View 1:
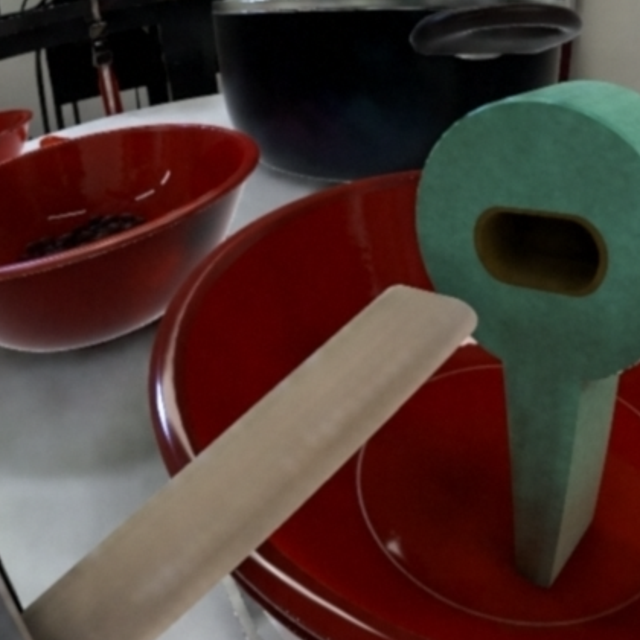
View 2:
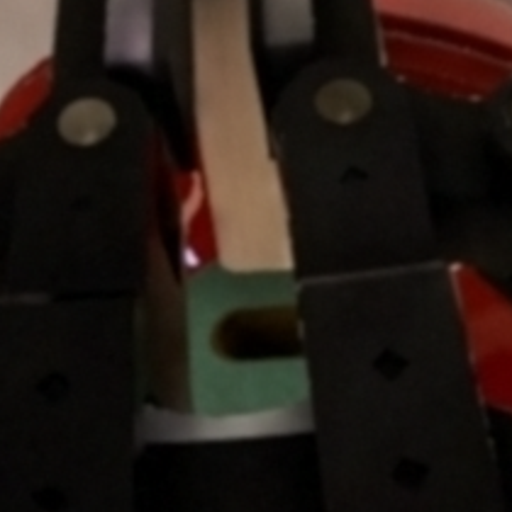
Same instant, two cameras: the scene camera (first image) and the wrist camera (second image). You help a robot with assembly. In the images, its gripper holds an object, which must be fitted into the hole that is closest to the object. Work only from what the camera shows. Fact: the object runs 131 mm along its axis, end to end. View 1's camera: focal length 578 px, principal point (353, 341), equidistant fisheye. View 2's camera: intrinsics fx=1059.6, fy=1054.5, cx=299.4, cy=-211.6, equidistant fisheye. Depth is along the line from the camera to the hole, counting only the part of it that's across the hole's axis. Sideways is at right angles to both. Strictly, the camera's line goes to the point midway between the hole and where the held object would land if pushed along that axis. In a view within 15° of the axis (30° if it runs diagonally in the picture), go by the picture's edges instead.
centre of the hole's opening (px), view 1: (537, 251)
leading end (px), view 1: (435, 304)
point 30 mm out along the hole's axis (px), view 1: (414, 352)
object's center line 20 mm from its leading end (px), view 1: (313, 415)
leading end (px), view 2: (261, 264)
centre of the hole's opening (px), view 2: (269, 332)
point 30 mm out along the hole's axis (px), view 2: (234, 227)
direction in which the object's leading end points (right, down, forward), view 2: [0.09, 0.96, 0.28]
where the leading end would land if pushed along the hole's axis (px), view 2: (285, 337)
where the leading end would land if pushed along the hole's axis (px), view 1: (519, 240)
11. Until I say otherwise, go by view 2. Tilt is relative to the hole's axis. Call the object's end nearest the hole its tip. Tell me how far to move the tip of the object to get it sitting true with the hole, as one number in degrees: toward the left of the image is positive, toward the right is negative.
-6°
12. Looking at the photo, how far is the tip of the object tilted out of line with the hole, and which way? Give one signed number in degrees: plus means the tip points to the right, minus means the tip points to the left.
-6°
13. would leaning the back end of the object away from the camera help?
no
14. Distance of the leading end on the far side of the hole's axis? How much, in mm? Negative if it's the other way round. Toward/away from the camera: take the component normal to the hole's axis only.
-2.0
